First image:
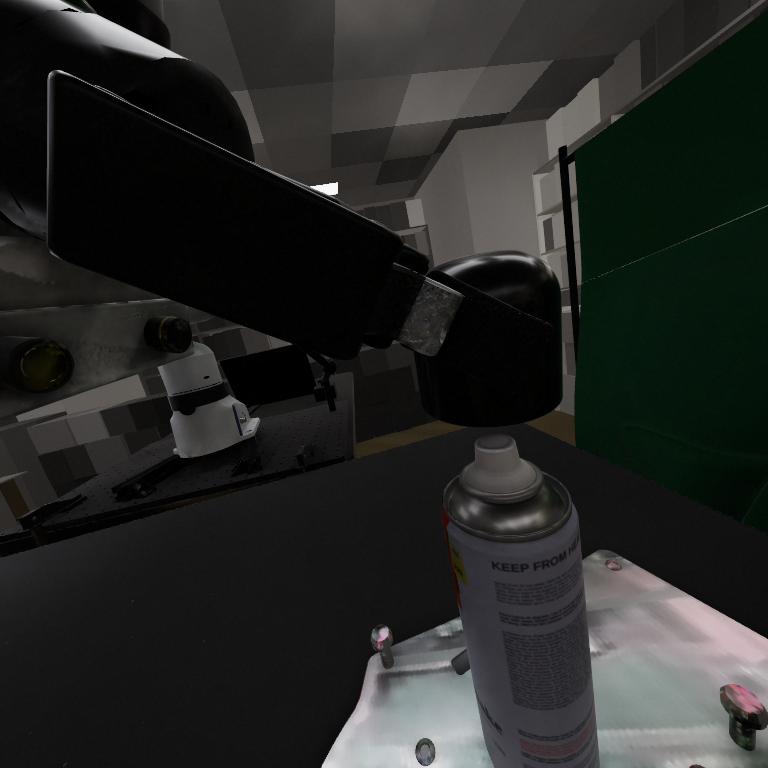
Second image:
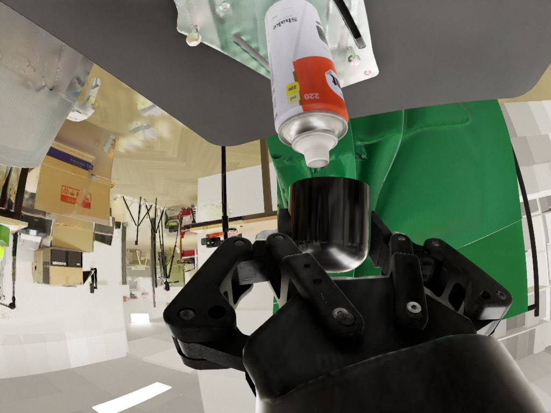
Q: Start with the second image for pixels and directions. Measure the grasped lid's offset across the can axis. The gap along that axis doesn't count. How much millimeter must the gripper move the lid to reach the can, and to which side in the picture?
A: 5.5 mm to the left
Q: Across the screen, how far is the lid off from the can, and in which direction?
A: 5.5 mm to the right
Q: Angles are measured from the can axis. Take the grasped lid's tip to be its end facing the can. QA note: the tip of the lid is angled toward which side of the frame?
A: Right
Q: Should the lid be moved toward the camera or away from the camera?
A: toward the camera
